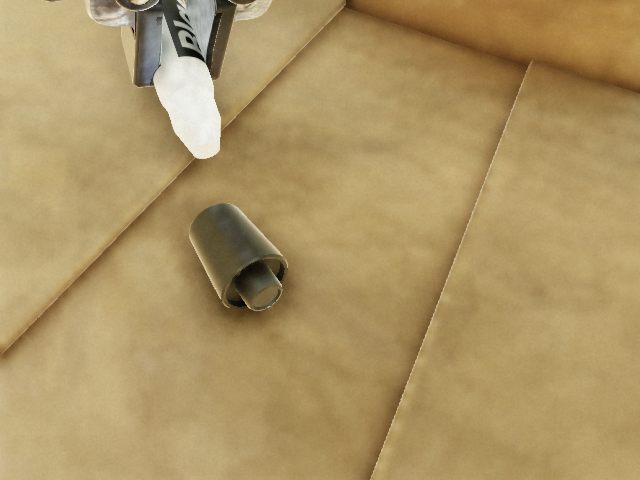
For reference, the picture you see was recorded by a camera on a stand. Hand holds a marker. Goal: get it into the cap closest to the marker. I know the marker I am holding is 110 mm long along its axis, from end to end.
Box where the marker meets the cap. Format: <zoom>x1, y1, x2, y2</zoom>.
<zoom>40, 0, 360, 320</zoom>
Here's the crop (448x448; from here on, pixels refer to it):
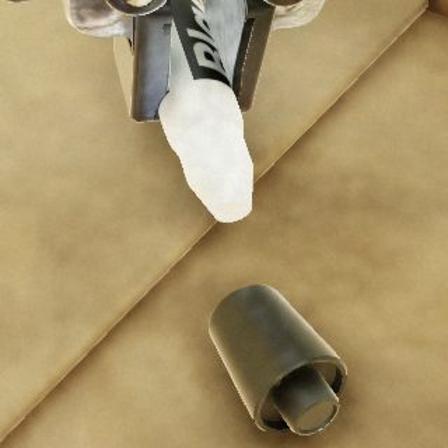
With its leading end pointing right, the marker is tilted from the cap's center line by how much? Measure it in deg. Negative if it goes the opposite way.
-16
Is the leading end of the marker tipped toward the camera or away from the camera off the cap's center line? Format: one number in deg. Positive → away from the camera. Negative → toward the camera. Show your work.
Leading end at [233, 211]
50 mm back along its center line: [173, 35]
If it were straight, that would be at [139, 89]
The difference has a component of 32.6 px toward the camera
At about 3.7 px/mm, that's 32.6 / 3.7 = 8.8 mm
Its tail end leans asin(8.8 / 50) = 10° that way, so its leading end points away from the camera
So: 10
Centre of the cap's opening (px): [244, 314]
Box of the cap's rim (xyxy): [209, 284, 278, 343]
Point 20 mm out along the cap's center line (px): [199, 251]
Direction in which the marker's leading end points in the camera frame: [0.34, 0.87, -0.36]
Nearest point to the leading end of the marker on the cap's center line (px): [186, 233]
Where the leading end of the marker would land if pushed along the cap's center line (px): [293, 289]
